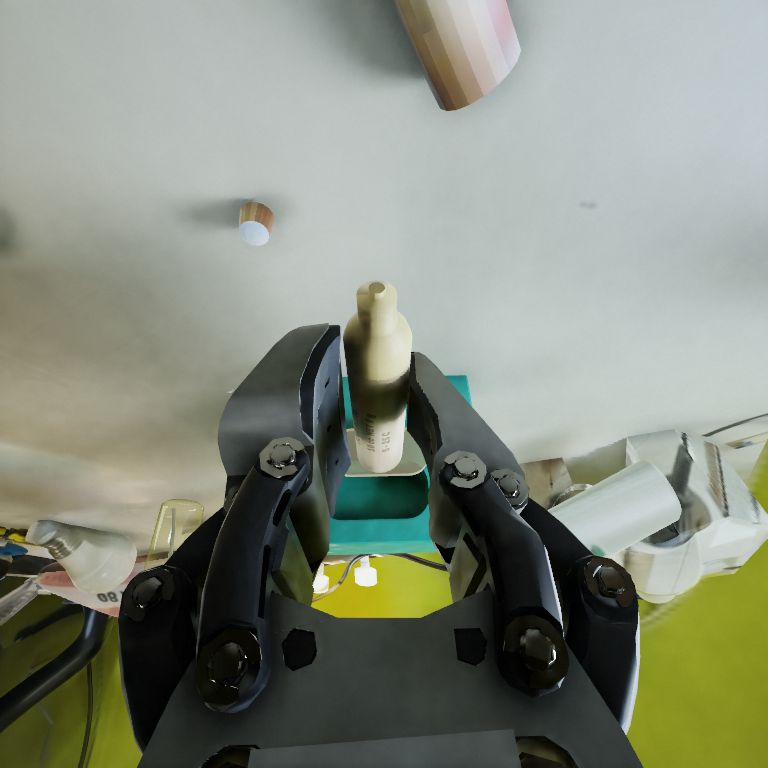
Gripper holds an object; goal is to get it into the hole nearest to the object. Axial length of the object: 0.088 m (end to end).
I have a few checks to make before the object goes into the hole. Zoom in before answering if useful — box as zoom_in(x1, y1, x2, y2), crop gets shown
zoom_in(210, 270, 560, 620)
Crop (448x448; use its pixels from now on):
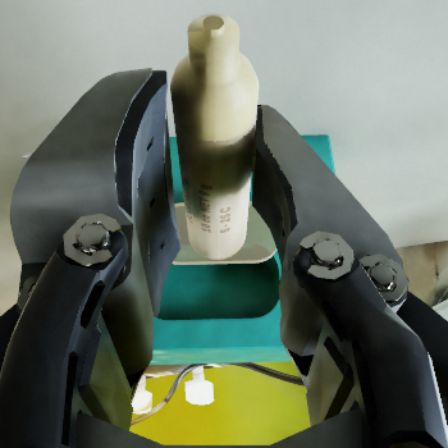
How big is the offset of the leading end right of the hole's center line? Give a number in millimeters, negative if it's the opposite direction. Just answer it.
2.5
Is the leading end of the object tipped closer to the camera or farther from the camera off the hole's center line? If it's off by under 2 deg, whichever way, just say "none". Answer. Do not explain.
none
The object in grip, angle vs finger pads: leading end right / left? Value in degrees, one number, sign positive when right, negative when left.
-0.2
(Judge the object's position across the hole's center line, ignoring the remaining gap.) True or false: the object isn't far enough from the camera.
False
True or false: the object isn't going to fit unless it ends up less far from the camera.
True
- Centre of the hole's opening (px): (210,280)
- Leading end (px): (217,233)
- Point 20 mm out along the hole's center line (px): (209,254)
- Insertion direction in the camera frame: [0.00, 0.57, 0.82]
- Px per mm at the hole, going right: 3.3
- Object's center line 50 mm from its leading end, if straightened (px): (215,144)
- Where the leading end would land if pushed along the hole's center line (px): (217,234)
